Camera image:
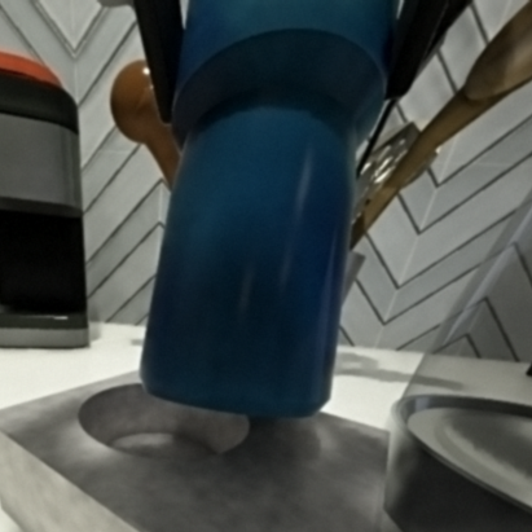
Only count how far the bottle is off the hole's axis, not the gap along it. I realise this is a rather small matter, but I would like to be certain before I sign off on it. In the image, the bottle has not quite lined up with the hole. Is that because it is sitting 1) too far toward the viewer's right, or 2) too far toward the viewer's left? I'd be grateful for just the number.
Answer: 1

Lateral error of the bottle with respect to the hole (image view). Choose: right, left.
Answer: Right

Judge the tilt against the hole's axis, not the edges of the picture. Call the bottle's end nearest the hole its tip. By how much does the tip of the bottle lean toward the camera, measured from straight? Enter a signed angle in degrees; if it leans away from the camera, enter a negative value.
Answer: 13.6°

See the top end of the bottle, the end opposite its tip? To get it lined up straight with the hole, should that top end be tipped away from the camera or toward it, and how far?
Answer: Toward the camera, 13.6 degrees.

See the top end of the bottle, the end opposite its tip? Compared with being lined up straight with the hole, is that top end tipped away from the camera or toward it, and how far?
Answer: Away from the camera, 13.6 degrees.

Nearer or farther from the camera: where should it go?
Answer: farther
